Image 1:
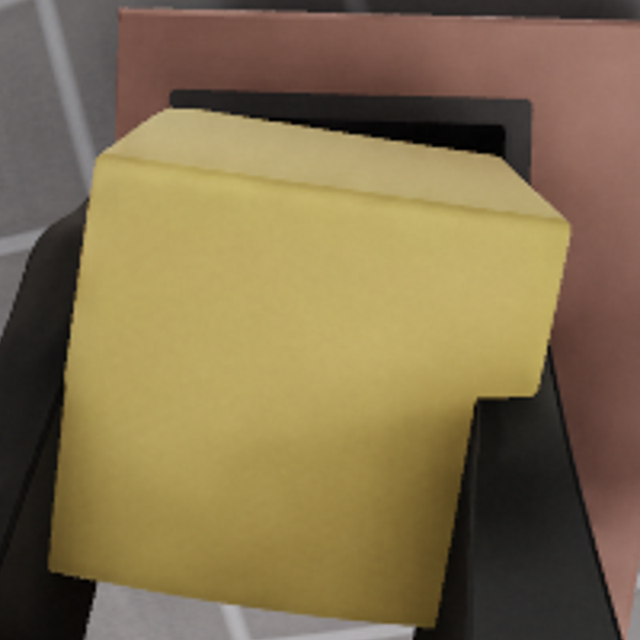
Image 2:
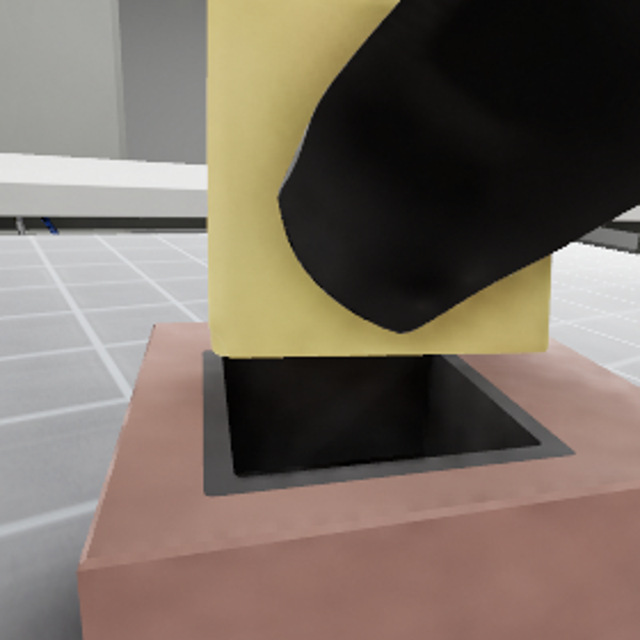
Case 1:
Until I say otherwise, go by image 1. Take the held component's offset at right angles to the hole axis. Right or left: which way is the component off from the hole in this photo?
It's off to the left.
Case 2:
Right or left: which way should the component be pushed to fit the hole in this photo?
It should be pushed to the right.
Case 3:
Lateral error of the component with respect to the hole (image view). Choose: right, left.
Left
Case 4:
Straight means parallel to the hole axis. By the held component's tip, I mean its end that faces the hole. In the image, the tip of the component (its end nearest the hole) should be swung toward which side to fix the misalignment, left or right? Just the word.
right
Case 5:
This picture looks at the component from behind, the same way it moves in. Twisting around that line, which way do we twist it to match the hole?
Counterclockwise.
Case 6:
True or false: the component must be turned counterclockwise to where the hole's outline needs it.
True
